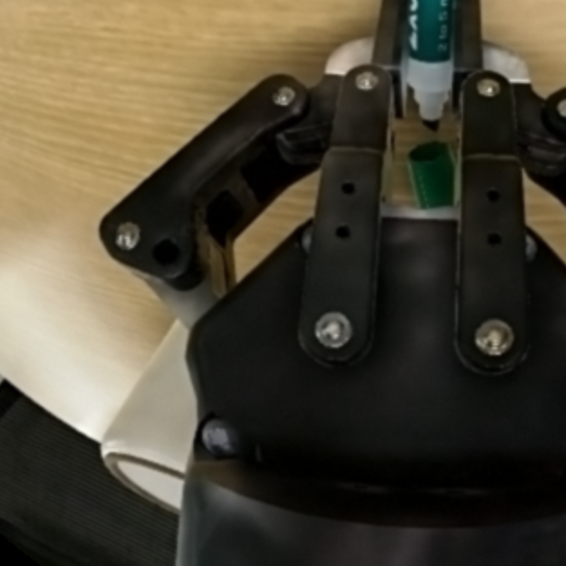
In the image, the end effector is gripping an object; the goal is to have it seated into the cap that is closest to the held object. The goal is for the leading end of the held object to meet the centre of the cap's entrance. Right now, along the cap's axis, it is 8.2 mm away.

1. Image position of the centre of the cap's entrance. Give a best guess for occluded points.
(427, 151)

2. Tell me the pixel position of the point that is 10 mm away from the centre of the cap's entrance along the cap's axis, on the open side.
(421, 127)

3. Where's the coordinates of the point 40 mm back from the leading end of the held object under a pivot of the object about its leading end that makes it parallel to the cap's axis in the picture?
(404, 21)

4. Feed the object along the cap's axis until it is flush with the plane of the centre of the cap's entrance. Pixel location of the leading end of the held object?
(438, 149)

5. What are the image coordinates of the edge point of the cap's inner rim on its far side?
(425, 143)

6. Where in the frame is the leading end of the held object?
(433, 129)

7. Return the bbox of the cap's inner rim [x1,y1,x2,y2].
[409, 141, 446, 161]

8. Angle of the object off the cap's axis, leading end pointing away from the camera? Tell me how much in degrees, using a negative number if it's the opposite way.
9

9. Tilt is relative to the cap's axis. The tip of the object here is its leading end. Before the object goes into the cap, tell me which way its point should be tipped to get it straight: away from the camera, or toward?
Toward
